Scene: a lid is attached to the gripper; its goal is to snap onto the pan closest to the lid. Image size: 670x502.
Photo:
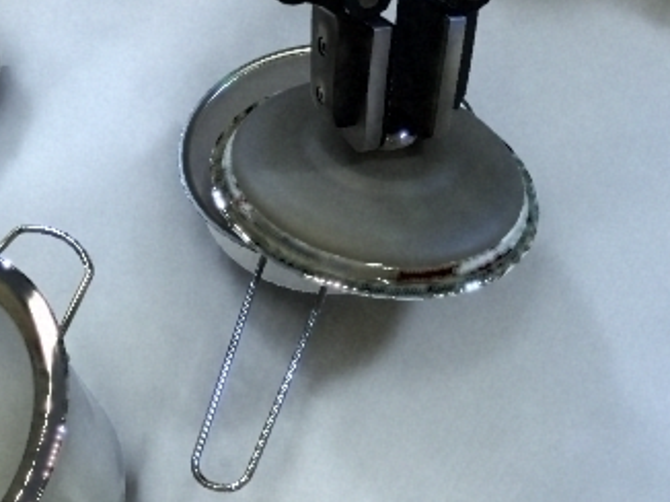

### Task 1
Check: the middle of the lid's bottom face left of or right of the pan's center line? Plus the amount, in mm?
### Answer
14.0 mm right

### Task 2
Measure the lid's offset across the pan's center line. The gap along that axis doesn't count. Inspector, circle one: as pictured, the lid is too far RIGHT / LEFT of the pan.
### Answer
Right

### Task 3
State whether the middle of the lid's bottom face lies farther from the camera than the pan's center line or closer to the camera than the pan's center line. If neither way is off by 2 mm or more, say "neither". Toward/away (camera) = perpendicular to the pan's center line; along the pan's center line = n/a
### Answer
closer

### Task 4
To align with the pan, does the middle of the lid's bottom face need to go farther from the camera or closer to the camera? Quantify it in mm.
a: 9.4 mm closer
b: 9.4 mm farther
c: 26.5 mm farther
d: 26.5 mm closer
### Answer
c

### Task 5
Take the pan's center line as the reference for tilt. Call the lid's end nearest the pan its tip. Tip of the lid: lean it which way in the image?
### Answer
Right

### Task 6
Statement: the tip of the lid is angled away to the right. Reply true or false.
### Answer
false

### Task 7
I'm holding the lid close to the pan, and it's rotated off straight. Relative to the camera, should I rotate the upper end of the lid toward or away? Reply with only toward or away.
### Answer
toward
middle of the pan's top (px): (330, 139)
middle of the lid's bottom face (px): (377, 174)
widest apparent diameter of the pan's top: 308 px
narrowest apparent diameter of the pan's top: 221 px
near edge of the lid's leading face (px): (388, 299)
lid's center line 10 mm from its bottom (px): (382, 147)
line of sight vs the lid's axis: 51°
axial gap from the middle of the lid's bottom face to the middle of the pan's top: 13.2 mm
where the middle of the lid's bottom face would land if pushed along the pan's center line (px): (377, 202)
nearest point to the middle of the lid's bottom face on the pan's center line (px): (328, 110)
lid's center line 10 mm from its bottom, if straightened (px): (377, 151)
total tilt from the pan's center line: 13°
